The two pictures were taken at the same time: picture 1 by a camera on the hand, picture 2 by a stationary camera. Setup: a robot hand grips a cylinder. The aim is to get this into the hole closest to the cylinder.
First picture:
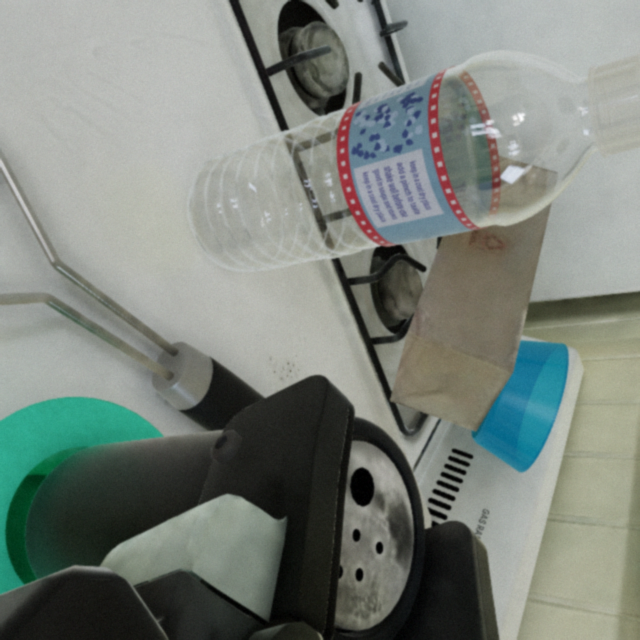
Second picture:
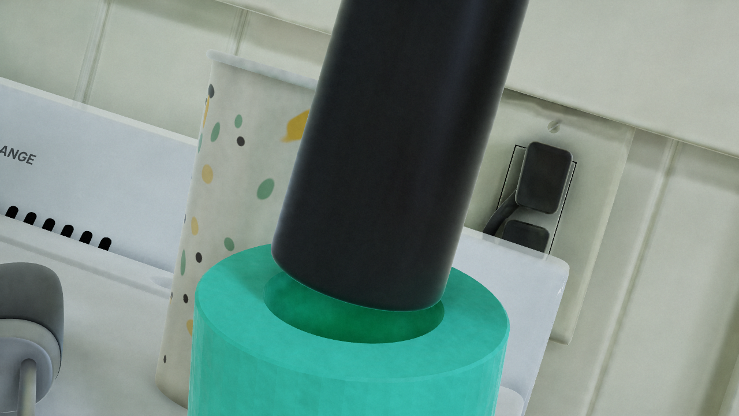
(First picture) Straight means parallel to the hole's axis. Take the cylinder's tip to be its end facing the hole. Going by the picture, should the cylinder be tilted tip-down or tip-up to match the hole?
tip-down
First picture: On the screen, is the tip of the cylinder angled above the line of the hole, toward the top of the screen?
Yes
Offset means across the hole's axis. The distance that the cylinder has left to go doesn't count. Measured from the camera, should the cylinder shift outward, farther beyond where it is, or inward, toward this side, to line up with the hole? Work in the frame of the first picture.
Inward
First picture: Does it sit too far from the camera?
Yes.
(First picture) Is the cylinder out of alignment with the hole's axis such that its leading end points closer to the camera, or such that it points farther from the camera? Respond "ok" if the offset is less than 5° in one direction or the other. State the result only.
ok
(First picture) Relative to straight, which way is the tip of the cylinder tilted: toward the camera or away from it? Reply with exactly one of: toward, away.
away
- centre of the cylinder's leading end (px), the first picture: (102, 521)
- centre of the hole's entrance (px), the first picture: (87, 521)
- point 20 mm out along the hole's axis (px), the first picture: (124, 508)
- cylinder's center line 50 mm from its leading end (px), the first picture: (210, 525)
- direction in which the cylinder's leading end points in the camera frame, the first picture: [-0.72, 0.22, 0.66]
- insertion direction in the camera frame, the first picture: [-0.71, 0.38, 0.59]
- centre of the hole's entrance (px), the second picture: (353, 299)
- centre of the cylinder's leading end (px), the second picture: (355, 276)
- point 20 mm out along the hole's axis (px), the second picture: (363, 219)
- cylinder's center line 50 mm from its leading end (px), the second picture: (415, 67)
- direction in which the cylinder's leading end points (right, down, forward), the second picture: [-0.27, 0.93, 0.26]
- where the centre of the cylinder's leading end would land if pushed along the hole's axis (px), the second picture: (352, 296)
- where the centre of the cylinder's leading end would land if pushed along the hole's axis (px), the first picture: (93, 524)
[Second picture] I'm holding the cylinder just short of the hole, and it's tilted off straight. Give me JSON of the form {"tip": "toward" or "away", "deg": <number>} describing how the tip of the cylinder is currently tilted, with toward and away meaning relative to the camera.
{"tip": "toward", "deg": 5}
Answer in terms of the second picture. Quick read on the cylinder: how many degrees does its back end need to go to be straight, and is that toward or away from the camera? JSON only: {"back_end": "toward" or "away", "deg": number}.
{"back_end": "toward", "deg": 5}
